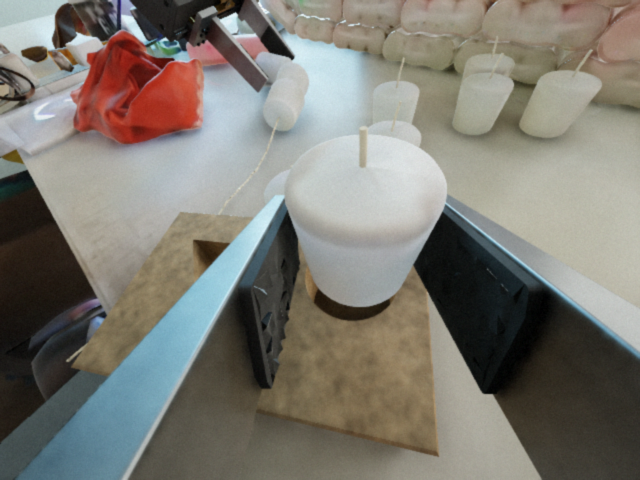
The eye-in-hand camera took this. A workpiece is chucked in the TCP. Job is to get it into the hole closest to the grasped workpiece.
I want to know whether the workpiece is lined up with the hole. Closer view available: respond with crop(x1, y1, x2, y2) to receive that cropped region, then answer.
crop(180, 50, 560, 430)
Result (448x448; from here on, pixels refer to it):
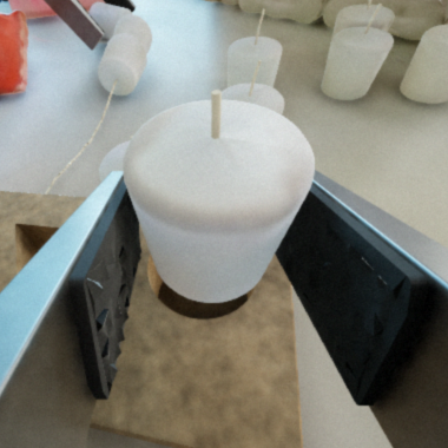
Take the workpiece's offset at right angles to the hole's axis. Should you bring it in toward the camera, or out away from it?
Out away from it
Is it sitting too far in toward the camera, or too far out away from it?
Too far in toward the camera
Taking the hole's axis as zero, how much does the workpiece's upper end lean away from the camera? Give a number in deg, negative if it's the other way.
+1
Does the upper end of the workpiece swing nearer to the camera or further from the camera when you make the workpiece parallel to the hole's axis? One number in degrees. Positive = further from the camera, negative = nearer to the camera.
-1
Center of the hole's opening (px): (201, 264)
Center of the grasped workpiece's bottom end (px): (208, 252)
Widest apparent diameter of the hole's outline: 111 px
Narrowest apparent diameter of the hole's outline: 97 px
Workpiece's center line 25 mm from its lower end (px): (212, 196)
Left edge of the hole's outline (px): (147, 263)
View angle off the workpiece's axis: 32 degrees
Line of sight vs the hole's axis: 29 degrees
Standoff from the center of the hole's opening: 13.2 mm
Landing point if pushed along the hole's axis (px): (208, 272)
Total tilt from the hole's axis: 1 degree
